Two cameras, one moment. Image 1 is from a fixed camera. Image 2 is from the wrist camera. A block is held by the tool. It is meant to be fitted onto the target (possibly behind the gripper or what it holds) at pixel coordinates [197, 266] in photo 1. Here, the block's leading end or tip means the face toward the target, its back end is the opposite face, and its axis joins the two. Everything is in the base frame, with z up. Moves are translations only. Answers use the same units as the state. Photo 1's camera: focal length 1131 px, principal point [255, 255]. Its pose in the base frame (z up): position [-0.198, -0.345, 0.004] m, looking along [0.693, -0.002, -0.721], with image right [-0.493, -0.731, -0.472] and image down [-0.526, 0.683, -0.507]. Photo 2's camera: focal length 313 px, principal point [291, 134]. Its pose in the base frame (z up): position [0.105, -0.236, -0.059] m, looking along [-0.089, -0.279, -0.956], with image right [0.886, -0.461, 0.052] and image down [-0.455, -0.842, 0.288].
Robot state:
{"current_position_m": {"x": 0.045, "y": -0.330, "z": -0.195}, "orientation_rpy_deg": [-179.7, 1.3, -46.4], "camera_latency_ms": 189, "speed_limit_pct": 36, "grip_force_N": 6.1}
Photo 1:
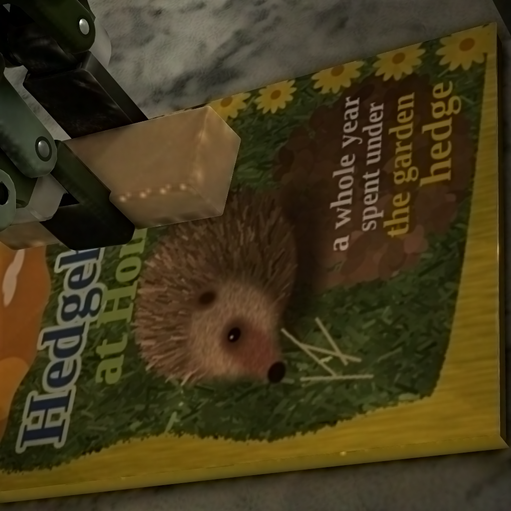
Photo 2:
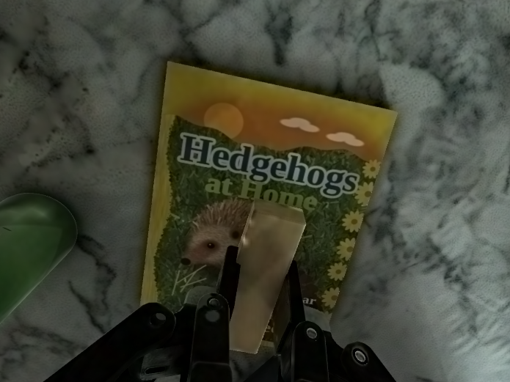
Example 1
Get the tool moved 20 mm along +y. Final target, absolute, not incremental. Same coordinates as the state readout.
{"x": 0.045, "y": -0.310, "z": -0.195}
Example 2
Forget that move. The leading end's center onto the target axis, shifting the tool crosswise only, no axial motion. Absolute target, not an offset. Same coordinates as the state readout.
{"x": 0.042, "y": -0.331, "z": -0.195}
